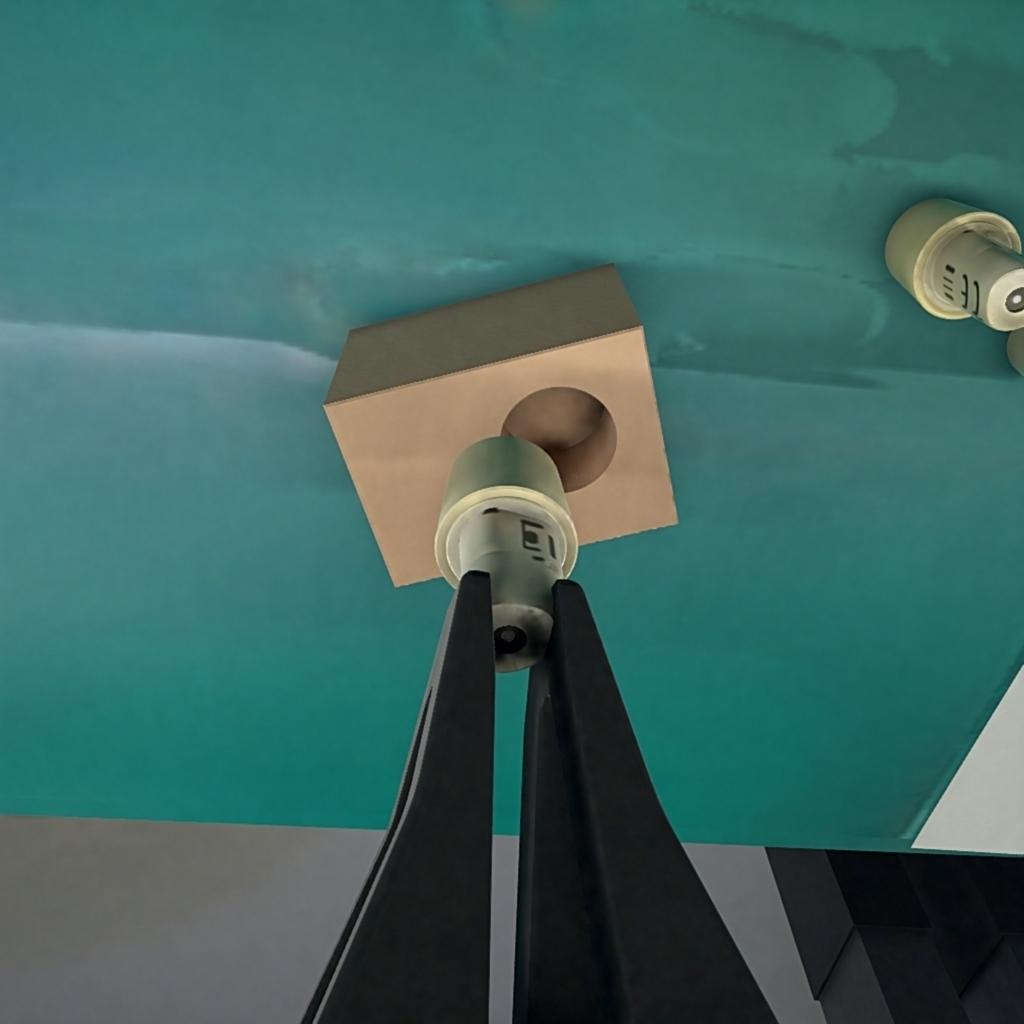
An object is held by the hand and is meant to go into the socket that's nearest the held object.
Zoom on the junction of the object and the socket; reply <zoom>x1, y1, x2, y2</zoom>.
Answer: <zoom>210, 260, 700, 750</zoom>
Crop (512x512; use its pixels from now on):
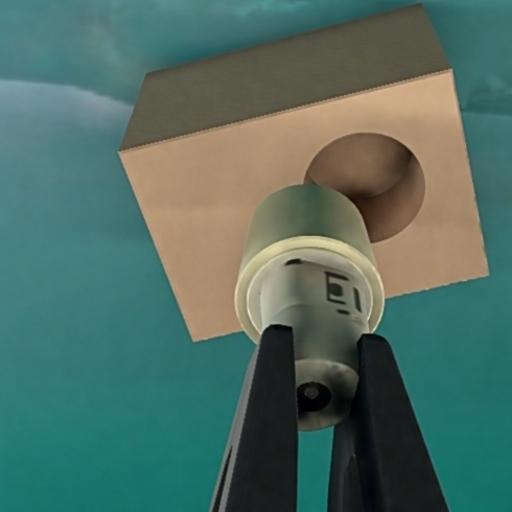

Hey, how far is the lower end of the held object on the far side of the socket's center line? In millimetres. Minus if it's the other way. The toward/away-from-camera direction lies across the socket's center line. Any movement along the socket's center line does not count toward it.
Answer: -6

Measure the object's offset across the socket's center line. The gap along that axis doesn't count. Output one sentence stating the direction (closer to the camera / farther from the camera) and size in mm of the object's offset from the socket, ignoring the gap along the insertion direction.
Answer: The object is 6 mm closer to the camera.

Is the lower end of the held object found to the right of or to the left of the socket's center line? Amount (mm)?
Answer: Left, 11 mm

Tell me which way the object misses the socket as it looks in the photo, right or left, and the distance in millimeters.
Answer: Left, 11 millimeters

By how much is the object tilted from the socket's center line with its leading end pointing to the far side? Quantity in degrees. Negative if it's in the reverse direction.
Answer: -1
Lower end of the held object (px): [306, 236]
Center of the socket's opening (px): [364, 190]
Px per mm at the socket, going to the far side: 4.7
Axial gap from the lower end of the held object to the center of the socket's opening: 26 mm
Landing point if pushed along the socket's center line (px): [303, 170]
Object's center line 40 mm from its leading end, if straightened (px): [314, 389]
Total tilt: 1°
